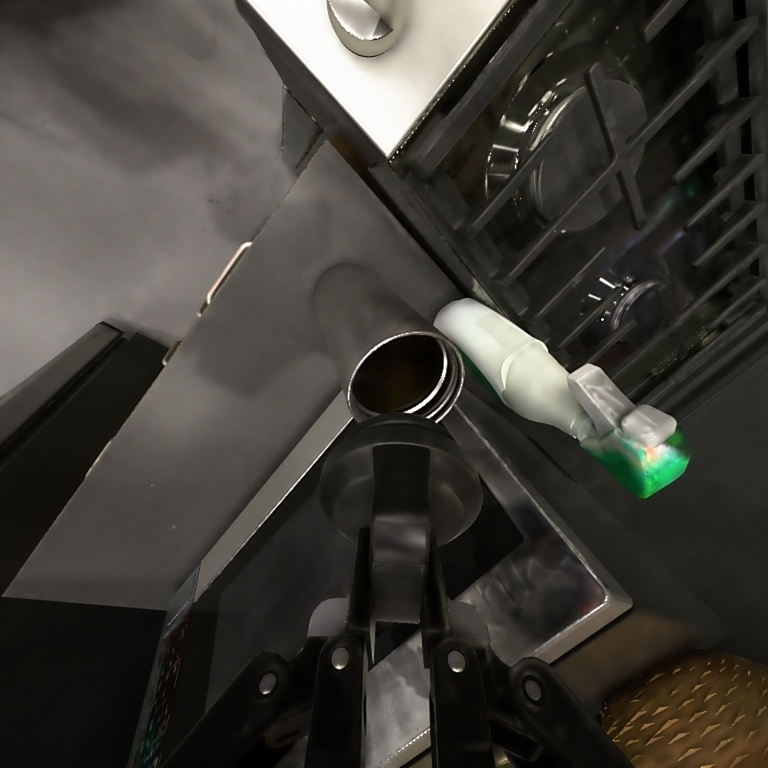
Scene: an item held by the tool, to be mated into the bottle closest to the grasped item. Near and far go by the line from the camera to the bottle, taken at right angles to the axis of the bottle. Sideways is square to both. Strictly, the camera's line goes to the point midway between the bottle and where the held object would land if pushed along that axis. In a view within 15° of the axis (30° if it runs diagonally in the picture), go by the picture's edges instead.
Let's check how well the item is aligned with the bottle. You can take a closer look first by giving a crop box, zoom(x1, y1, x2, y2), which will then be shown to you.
zoom(190, 270, 580, 660)
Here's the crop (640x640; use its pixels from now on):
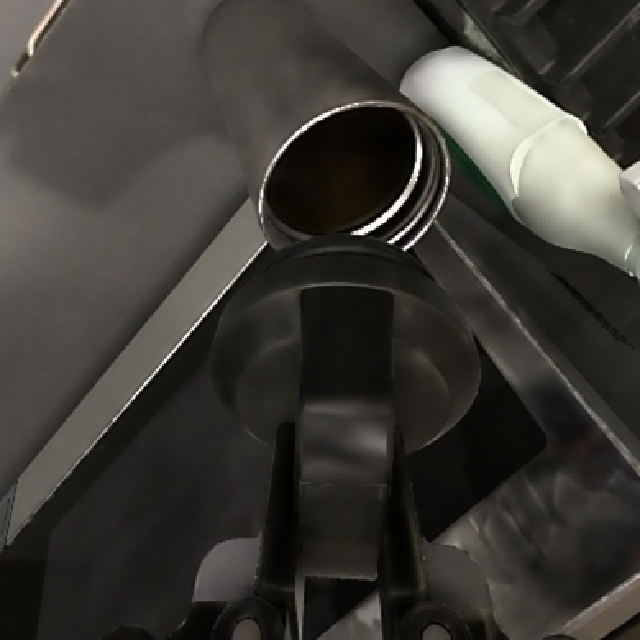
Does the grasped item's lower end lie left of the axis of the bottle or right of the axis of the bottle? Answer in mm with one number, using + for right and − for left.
-23.3
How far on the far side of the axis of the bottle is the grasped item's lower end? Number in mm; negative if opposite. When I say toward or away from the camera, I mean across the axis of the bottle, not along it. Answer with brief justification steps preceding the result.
Leading end at (343, 306), bottle at (358, 196)
Gap along the axis ≈ 31.0 mm
Pushed straight in, it lands at (316, 249)
Its miss has a component of 26.0 px farther from the camera
Scale that way ≈ 2.08 px/mm
Offset = 26.0 / 2.08 = 12.5 mm
Answer: 12.5
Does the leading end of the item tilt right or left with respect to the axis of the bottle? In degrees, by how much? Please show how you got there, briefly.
Leading end at (343, 306)
50 mm back along its center line: (340, 455)
If it were straight, that would be at (408, 447)
The difference has a component of 61.8 px left
At about 4.08 px/mm, that's 61.8 / 4.08 = 15.1 mm
Its rear end leans asin(15.1 / 50) = 18° that way, so its leading end points right
Answer: 18° right
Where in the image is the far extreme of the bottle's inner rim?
(389, 258)
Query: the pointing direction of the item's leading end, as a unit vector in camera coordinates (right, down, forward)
[0.05, -0.52, 0.85]
